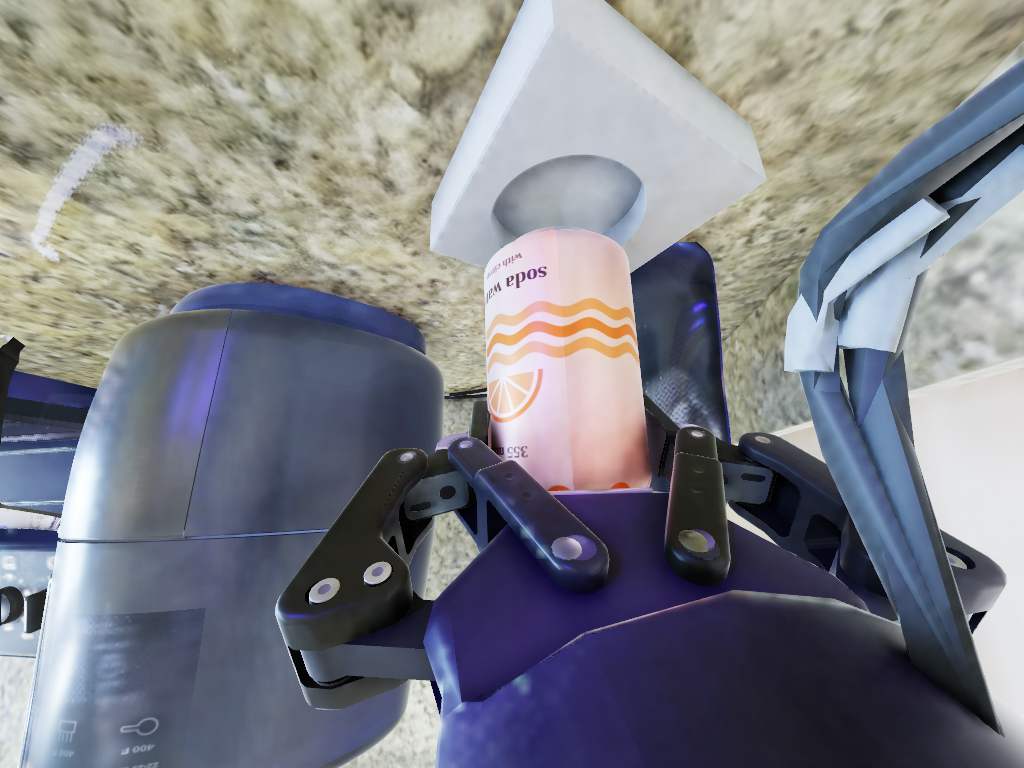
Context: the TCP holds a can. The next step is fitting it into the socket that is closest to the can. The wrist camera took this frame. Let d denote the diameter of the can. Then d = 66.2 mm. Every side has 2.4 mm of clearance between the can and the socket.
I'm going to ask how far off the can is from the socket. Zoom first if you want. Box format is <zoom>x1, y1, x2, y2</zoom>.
<zoom>420, 50, 1020, 650</zoom>
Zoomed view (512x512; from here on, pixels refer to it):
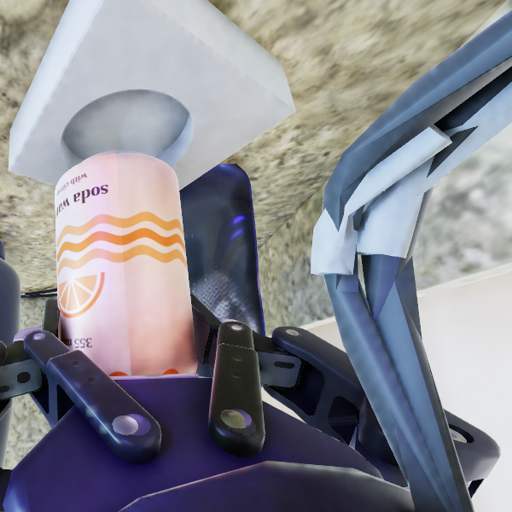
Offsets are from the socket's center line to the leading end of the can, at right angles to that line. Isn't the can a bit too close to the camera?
No
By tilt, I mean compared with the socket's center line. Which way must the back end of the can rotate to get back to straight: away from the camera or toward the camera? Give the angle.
Toward the camera, 7°
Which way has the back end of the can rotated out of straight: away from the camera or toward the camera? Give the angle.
Away from the camera, 7°
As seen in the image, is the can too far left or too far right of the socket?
Too far left
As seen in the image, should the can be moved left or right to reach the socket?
Right
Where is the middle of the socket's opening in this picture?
(125, 147)
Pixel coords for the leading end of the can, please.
(113, 174)
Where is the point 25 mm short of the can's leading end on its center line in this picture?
(116, 217)
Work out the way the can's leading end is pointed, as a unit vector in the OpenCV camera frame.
[-0.04, -0.98, 0.18]
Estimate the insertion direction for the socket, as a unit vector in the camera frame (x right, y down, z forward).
[-0.03, -0.96, 0.30]
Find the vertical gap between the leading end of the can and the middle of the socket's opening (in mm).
13
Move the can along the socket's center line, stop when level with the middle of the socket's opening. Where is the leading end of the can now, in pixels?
(112, 155)
